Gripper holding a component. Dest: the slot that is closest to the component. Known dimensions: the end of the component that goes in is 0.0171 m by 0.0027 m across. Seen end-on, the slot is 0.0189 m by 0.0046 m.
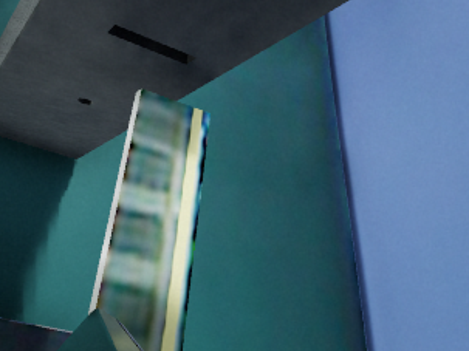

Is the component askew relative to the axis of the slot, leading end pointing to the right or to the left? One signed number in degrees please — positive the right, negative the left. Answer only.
-1.5
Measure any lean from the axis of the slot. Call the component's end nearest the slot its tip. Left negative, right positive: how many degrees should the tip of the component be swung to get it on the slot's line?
1.5°
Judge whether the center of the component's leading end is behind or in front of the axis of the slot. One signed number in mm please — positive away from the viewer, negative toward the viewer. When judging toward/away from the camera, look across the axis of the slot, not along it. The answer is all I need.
8.2
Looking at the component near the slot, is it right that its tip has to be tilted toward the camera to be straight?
Yes
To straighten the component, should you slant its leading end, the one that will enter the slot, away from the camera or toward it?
toward
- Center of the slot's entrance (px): [152, 45]
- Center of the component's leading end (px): [174, 102]
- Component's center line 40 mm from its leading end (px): [140, 312]
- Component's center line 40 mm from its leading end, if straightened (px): [134, 312]
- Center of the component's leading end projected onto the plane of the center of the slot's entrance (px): [180, 68]
